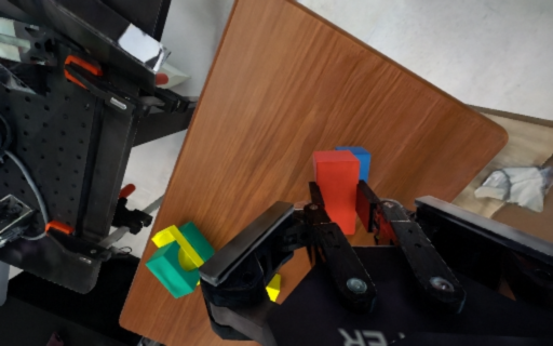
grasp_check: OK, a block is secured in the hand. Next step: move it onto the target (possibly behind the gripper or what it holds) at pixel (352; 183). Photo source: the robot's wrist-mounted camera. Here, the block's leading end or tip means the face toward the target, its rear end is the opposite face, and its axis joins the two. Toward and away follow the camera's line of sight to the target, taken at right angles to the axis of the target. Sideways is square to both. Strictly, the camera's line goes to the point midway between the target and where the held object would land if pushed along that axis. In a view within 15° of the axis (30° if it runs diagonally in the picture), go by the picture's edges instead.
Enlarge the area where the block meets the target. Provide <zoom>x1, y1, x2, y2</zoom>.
<zoom>270, 100, 400, 230</zoom>
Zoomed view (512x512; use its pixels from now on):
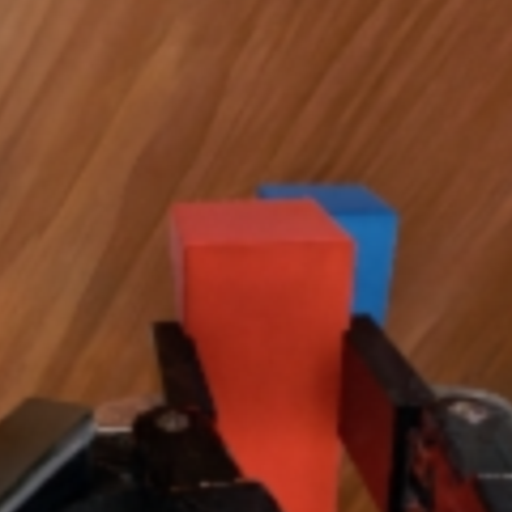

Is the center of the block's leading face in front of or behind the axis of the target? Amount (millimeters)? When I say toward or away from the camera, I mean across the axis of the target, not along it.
23.3 mm in front

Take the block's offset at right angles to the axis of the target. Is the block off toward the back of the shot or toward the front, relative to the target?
Toward the front

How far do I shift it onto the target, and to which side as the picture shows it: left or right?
18.4 mm to the right

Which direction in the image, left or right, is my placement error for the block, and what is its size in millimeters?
Left, 18.4 mm

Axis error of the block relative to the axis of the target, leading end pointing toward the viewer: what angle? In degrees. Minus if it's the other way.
1

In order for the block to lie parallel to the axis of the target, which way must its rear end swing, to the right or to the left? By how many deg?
0 degrees

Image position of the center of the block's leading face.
x=237, y=332

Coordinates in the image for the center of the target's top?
x=326, y=327

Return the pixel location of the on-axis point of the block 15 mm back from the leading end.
x=250, y=362

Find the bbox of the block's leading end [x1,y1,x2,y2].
[168, 196, 315, 453]

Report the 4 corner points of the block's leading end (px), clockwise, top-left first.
x=168, y=202, x=315, y=196, x=300, y=451, x=169, y=453

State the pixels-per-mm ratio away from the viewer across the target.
3.6

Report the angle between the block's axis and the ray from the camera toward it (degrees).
25

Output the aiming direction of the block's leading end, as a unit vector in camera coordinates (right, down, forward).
[0.06, -0.35, 0.93]

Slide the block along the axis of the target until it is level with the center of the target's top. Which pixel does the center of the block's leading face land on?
x=218, y=285

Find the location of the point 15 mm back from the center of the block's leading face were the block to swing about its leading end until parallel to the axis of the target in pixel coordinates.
x=249, y=362
